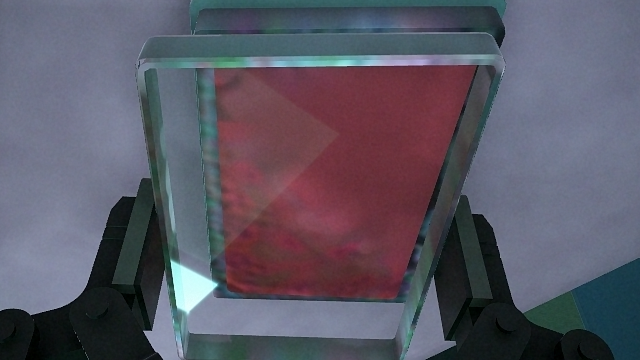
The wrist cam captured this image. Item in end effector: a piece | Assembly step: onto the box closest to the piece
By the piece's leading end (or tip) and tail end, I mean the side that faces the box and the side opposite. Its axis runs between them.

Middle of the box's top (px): [325, 197]
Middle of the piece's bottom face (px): [302, 222]
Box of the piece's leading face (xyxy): [132, 10, 498, 342]
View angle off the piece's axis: 47°
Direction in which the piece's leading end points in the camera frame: [-0.02, -0.68, 0.74]
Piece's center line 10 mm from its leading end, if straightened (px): [302, 249]
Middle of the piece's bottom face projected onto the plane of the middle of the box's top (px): [302, 194]
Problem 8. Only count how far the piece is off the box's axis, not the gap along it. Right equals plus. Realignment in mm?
7.1 mm
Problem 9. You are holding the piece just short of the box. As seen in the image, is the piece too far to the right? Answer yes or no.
No
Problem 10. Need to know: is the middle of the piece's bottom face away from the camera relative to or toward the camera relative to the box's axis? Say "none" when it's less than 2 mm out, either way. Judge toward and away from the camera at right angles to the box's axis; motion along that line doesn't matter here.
none
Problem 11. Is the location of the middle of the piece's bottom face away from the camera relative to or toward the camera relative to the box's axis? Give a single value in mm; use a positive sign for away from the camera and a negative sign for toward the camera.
-1.3
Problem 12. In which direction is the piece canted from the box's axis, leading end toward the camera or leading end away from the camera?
Away
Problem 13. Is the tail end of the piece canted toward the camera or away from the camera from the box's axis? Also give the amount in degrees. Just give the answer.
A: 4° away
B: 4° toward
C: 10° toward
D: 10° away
B
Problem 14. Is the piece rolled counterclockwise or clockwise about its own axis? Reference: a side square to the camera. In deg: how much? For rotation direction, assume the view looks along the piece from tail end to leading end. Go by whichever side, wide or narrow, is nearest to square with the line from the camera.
Clockwise, 3°
